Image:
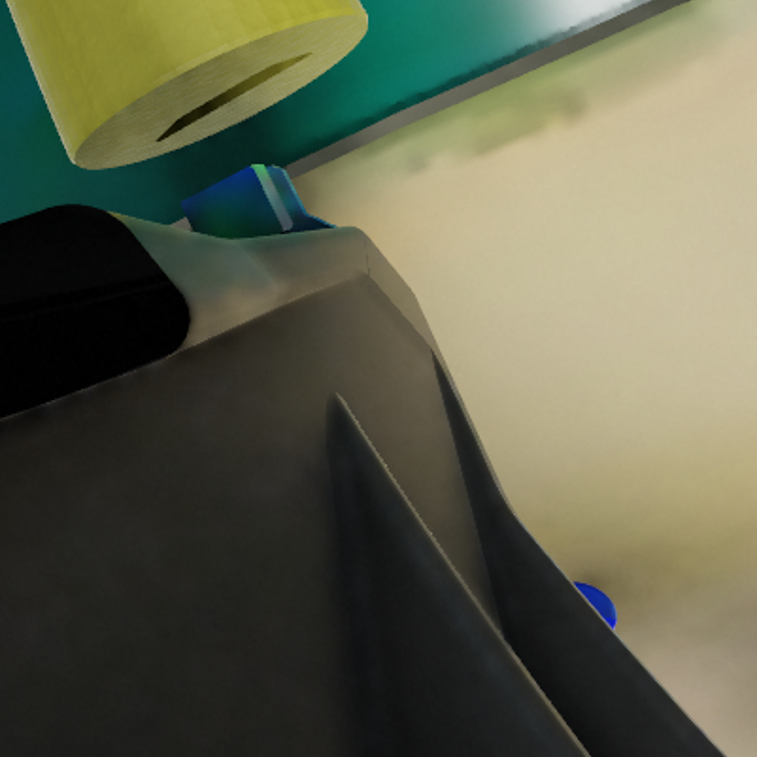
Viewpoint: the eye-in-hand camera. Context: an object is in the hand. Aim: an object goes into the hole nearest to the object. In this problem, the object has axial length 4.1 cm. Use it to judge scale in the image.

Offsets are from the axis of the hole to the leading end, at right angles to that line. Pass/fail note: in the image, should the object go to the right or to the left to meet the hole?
To the right
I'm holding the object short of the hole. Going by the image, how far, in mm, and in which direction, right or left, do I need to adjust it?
4.1 mm, right
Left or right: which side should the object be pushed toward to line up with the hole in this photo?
right
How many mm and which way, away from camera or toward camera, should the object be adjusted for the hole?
6.8 mm away from the camera.
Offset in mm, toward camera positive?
6.8 mm
